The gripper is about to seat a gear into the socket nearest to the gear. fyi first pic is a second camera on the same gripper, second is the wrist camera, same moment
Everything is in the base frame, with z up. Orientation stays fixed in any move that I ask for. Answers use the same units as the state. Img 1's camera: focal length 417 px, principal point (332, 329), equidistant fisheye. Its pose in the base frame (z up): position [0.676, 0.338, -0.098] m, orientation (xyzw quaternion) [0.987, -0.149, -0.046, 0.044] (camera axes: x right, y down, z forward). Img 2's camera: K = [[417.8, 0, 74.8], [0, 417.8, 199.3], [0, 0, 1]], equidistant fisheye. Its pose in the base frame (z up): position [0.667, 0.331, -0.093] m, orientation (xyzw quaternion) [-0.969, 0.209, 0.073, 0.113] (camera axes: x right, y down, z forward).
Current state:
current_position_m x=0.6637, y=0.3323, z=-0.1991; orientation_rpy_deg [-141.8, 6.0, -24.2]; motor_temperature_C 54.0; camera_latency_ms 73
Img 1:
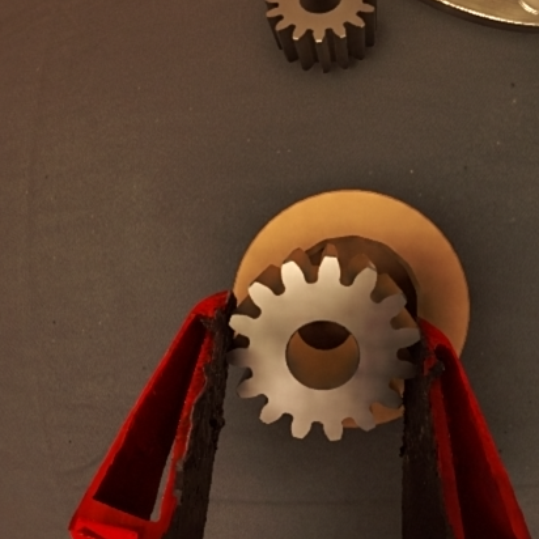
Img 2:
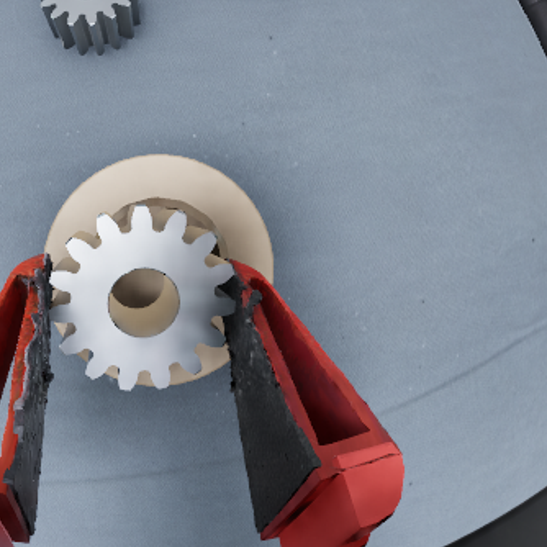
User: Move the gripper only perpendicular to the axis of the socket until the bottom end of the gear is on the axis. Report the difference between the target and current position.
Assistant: x=0.0069, y=0.0008, z=0.0000
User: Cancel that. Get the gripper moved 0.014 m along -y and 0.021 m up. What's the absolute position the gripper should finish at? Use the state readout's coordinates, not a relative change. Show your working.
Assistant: Now at x=0.6637, y=0.3323, z=-0.1991
Move by x=0.0000, y=-0.0140, z=0.0210
x: 0.6637 + 0.0000 = 0.6637
y: 0.3323 - 0.0140 = 0.3183
z: -0.1991 + 0.0210 = -0.1781
Answer: x=0.6637, y=0.3183, z=-0.1781
